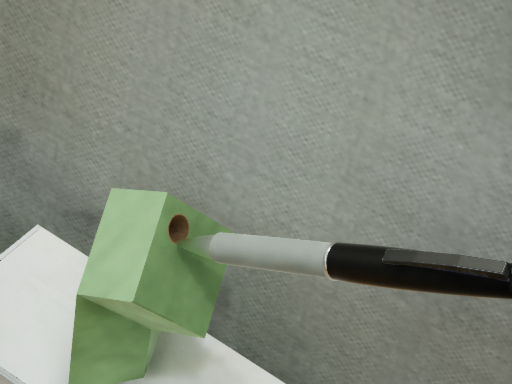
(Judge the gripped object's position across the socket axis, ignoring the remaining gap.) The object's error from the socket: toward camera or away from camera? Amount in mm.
Toward camera, 2 mm.
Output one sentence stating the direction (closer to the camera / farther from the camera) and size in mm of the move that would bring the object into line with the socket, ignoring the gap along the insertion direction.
Move it 2 mm farther from the camera.
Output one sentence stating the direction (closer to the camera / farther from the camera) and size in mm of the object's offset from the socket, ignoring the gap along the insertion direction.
The object is 2 mm closer to the camera.
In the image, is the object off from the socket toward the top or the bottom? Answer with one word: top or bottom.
bottom
